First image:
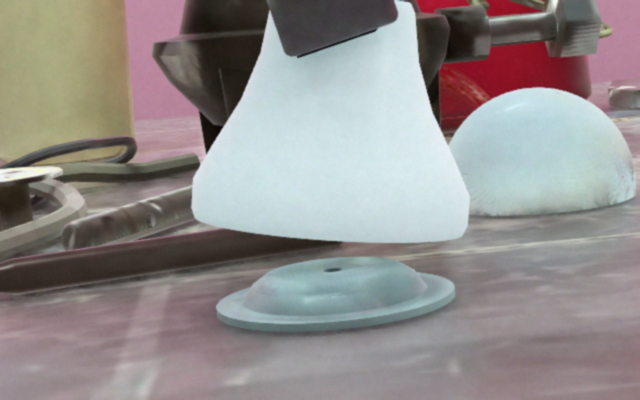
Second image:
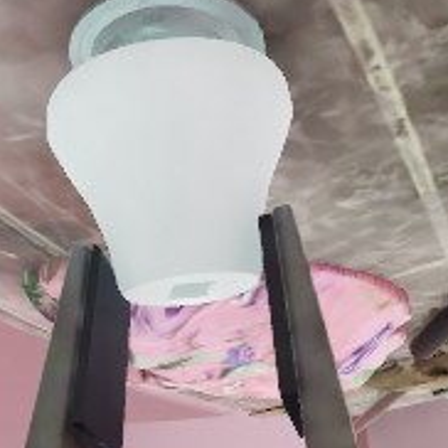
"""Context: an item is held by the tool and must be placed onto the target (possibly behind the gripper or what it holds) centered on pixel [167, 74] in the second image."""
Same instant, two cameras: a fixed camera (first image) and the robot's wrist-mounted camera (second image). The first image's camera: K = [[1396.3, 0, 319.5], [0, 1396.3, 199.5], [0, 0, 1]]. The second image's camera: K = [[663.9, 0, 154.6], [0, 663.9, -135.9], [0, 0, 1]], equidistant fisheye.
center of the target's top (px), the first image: [332, 270]
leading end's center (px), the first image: [328, 224]
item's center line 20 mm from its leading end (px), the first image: [335, 129]
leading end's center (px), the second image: [167, 104]
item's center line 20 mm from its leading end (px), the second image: [177, 178]
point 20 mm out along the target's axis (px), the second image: [167, 138]
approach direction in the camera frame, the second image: [0.01, -0.53, 0.85]
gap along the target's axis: 9.9 mm
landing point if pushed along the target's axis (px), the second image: [167, 74]
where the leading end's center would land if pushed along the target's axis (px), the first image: [333, 270]
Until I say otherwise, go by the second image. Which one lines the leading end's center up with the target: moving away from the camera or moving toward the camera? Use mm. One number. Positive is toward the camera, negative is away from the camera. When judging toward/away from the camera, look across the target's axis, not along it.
0.0
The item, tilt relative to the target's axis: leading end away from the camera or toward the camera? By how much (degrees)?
toward, 7°
